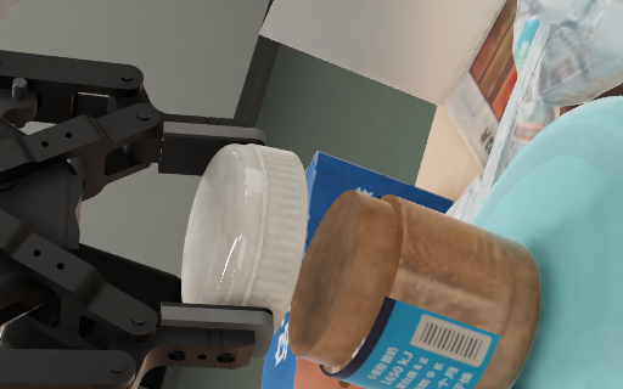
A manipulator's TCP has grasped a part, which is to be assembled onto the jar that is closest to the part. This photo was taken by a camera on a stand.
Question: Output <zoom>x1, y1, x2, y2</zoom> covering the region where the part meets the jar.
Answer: <zoom>90, 39, 440, 389</zoom>
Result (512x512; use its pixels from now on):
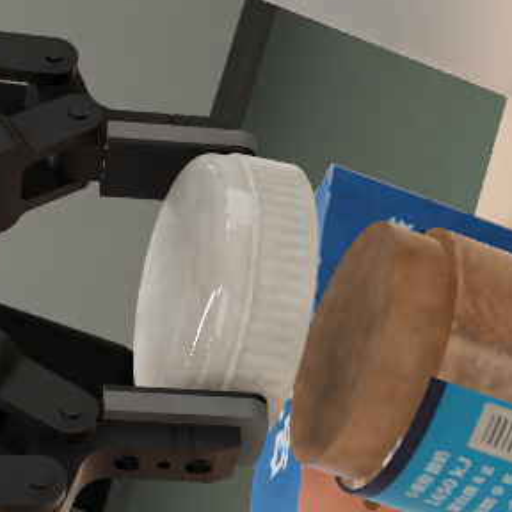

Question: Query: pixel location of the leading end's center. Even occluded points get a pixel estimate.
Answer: (266, 306)

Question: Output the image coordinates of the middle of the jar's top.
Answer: (341, 341)

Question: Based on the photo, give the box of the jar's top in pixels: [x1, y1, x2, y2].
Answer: [289, 220, 397, 465]

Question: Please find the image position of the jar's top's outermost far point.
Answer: (308, 329)

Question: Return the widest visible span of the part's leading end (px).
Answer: 289

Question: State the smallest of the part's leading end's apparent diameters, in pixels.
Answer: 88

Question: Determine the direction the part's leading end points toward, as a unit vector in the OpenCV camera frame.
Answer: [0.93, 0.18, 0.32]

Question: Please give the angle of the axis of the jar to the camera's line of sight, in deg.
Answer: 74

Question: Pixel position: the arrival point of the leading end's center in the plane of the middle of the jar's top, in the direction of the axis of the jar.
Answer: (335, 330)

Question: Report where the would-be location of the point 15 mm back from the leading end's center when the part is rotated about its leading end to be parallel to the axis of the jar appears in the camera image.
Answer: (209, 286)

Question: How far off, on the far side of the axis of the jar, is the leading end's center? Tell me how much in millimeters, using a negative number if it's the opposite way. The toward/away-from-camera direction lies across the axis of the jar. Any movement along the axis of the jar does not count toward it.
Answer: 7.5

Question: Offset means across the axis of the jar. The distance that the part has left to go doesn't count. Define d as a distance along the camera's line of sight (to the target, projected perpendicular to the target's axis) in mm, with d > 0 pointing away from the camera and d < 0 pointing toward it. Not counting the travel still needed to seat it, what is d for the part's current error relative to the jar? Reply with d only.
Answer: 7.5

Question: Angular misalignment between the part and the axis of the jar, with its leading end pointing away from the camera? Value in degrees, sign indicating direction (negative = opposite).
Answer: 4

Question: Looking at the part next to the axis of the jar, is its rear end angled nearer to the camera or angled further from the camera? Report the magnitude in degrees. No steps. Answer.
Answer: 4 deg nearer

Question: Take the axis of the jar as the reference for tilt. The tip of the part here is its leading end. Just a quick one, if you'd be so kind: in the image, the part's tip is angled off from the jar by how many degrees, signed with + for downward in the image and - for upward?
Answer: -9°

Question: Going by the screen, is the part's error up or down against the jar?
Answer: The error is up on the screen.

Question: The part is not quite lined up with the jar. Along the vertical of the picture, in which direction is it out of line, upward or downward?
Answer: Upward

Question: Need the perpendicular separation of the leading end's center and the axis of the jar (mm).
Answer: 7.8
